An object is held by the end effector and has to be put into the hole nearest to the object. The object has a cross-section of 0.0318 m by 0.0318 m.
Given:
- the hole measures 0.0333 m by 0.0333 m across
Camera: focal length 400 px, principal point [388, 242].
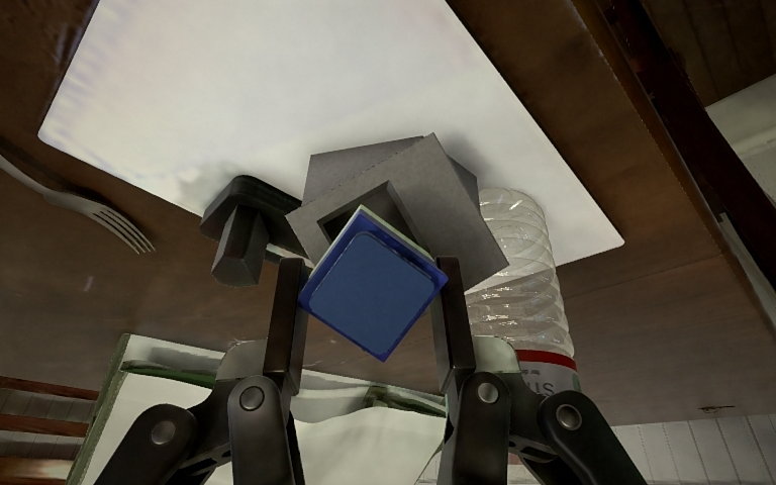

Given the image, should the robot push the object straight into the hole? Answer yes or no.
No. Swing the object's back end 11 degrees up in the image, pivoting on its leading end. Twist it 24 degrees clockwise, as seen from its back end. Move the object 0.14 cm right and 1.00 cm up in the image. Then slide it straight in.
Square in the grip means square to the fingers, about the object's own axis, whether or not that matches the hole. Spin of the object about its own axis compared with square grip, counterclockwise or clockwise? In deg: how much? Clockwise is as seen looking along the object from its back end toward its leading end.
clockwise, 36 degrees
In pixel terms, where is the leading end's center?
[370, 262]
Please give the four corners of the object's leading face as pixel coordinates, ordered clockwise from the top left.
[361, 203], [428, 253], [379, 318], [311, 271]
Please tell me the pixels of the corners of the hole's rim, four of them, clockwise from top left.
[316, 221], [389, 179], [431, 252], [358, 294]
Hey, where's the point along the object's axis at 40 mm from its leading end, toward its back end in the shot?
[371, 292]
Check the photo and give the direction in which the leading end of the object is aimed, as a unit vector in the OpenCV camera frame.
[-0.05, -0.17, 0.98]
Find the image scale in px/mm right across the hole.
2.5
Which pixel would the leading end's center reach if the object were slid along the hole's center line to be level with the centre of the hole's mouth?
[370, 261]
